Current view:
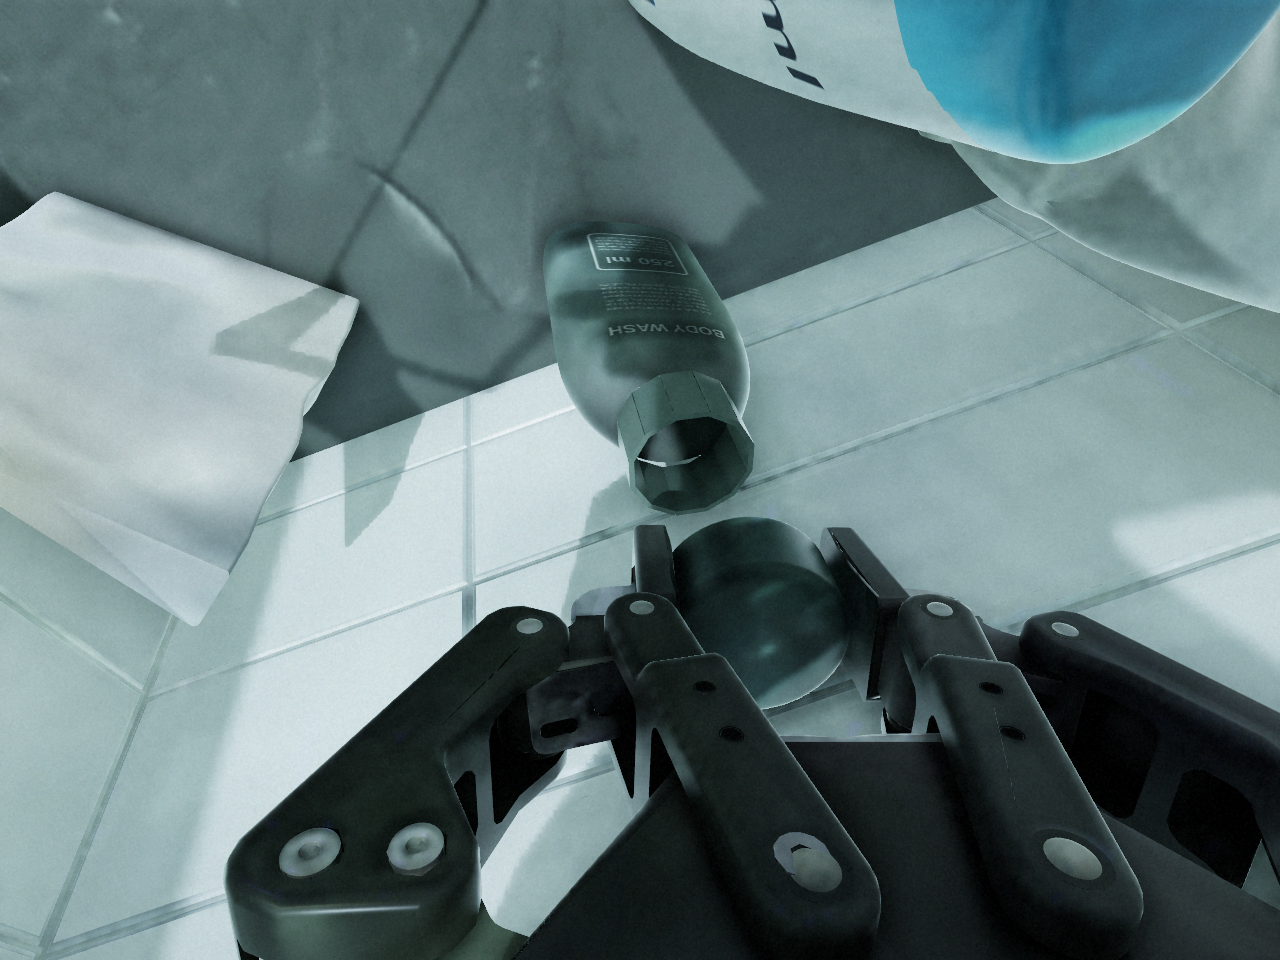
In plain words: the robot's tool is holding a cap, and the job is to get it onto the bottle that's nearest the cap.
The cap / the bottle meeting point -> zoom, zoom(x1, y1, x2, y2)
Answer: zoom(530, 300, 920, 690)
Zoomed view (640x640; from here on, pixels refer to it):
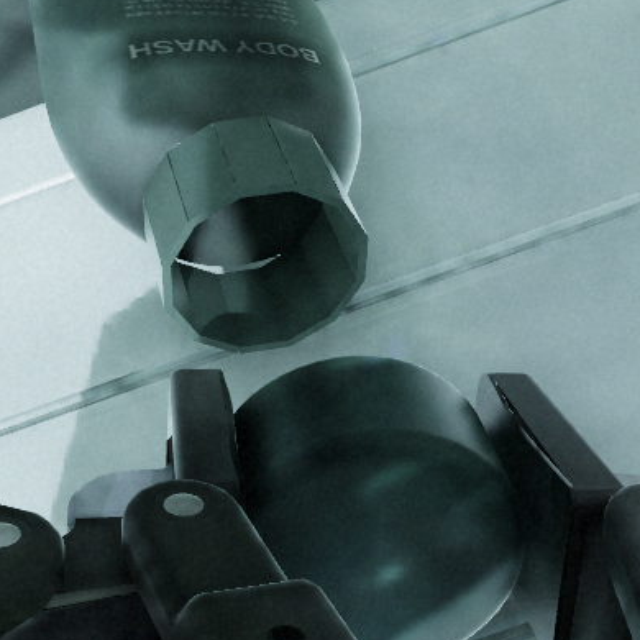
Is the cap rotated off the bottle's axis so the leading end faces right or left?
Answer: Right
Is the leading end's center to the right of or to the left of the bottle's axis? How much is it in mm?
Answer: Right, 1.0 mm
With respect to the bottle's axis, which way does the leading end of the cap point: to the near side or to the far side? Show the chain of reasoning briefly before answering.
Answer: If it were straight, the cap would be seen about 50° from end-on
It's seen about 34° from end-on
Its back end leans 50 - 34 = 16° to the near side, so its leading end points to the far side
So: Far side
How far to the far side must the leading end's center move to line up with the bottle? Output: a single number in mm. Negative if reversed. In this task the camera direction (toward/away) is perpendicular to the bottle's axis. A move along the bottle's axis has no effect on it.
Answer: -10.9
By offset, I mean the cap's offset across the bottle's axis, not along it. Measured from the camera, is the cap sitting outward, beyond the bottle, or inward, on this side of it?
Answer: Outward
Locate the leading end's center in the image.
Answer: (348, 462)
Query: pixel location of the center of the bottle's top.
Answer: (265, 272)
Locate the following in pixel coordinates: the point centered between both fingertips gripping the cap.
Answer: (342, 430)
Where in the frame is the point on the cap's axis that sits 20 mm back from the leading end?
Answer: (376, 549)
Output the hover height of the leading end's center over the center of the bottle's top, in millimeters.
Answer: 31.7 mm
